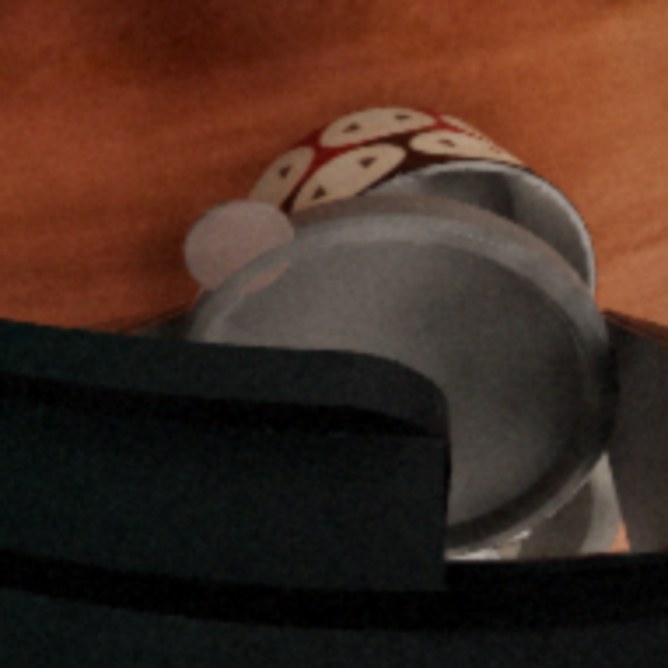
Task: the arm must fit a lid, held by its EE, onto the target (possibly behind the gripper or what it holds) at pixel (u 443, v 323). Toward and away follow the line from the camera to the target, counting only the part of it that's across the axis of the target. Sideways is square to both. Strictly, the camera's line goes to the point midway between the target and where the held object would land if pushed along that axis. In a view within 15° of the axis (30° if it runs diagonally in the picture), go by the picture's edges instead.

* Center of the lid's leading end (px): (395, 381)
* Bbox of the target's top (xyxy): [265, 160, 598, 463]
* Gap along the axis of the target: 15.6 mm
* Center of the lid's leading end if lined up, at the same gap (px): (481, 367)
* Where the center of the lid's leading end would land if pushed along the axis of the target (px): (362, 333)
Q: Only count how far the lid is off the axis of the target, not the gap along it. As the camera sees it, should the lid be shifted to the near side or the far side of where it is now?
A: the far side
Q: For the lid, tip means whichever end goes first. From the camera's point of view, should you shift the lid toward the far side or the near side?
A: The far side
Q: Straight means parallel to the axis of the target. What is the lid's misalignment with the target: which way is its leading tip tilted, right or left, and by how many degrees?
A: Right, 18.8 degrees
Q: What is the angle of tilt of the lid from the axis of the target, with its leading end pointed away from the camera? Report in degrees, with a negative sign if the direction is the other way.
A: +11.6
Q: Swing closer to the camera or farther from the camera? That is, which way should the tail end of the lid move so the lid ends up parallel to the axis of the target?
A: Farther
